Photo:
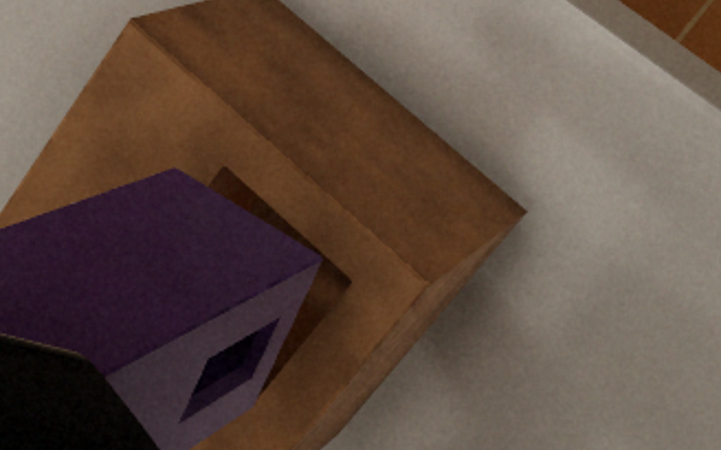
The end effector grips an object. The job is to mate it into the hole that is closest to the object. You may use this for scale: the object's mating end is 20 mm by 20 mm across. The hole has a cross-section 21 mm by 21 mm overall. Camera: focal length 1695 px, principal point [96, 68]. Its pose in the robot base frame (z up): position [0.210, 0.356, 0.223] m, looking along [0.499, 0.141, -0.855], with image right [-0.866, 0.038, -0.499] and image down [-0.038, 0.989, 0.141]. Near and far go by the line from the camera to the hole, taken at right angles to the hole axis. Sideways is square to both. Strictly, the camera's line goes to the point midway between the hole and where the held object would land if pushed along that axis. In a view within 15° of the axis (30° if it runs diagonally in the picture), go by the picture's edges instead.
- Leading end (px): [220, 283]
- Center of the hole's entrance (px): [240, 283]
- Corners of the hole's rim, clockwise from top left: [223, 164], [353, 281], [256, 400], [135, 285]
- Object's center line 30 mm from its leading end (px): [83, 351]
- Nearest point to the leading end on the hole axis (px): [177, 319]
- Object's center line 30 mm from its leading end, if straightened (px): [85, 360]
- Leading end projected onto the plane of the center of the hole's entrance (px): [281, 248]
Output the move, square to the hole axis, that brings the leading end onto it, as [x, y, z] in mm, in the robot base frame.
[5.6, 4.9, 0.0]
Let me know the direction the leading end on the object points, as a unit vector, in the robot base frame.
[-0.01, 0.03, -1.00]
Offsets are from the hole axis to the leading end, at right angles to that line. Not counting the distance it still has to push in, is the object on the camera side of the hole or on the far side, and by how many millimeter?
On the camera side, 7.3 mm.
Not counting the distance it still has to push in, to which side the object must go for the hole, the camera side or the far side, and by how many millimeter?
To the far side, 7.3 mm.
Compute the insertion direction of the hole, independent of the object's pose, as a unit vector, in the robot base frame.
[0.00, 0.00, -1.00]
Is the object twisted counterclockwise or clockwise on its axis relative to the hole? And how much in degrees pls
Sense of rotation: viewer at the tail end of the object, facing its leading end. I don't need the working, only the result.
Counterclockwise, 12.2 degrees
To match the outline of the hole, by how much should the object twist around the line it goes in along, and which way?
Clockwise, 12.2°.
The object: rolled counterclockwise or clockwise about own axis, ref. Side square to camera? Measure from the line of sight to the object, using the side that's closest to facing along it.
Counterclockwise
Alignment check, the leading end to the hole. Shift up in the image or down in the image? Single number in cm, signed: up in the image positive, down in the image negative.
-0.12
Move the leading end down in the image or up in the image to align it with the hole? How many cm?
Down, 0.12 cm
